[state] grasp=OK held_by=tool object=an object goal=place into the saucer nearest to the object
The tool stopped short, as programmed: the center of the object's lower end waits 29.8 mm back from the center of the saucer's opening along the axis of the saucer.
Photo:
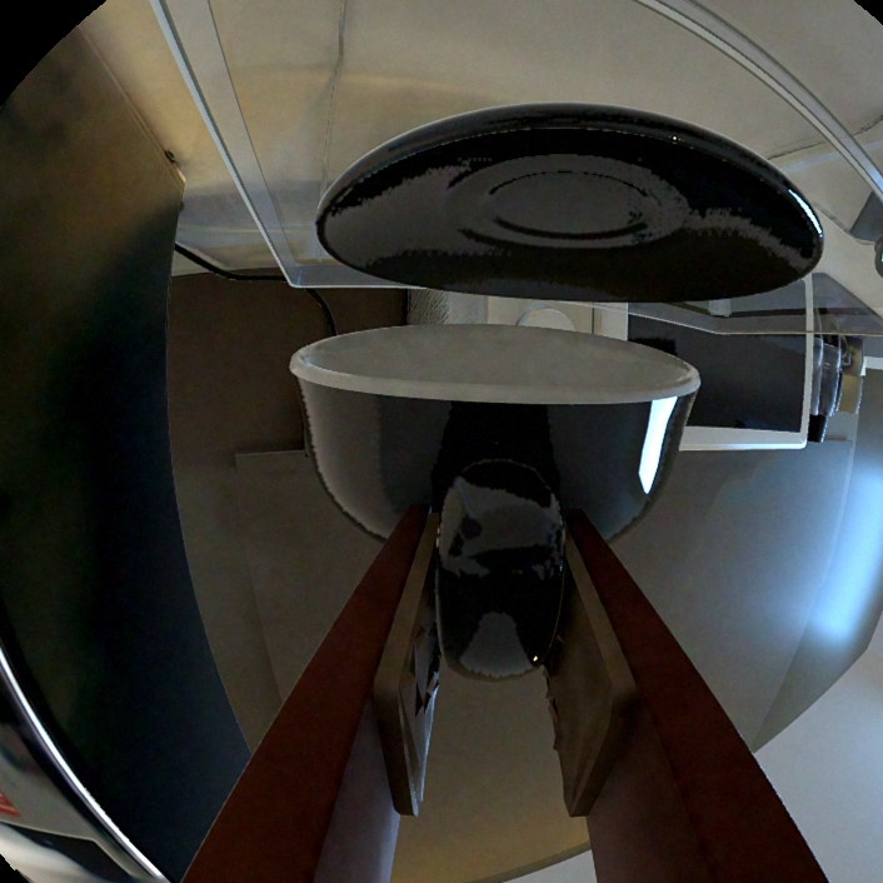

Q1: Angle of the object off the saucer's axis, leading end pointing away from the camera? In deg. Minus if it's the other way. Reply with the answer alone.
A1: -12
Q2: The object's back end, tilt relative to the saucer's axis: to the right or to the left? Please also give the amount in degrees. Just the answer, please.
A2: Left, 2 deg
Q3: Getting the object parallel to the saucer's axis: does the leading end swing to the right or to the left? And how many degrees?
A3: Left, 2 deg
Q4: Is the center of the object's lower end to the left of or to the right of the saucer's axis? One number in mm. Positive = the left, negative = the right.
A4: +20.9
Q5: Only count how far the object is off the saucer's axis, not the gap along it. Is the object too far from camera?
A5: No
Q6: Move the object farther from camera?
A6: Yes
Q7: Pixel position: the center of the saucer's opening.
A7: [570, 257]
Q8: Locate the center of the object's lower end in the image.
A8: [496, 338]
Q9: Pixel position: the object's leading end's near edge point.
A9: [460, 375]
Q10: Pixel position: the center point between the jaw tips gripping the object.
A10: [493, 574]
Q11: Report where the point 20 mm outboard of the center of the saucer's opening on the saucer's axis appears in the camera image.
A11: [569, 317]
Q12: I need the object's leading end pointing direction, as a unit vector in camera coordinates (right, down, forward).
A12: [0.03, -0.90, -0.43]
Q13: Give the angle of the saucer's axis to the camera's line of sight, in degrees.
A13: 73 deg
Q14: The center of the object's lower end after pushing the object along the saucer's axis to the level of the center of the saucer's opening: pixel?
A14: [498, 234]
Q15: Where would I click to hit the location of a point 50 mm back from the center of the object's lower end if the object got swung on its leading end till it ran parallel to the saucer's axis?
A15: [490, 518]
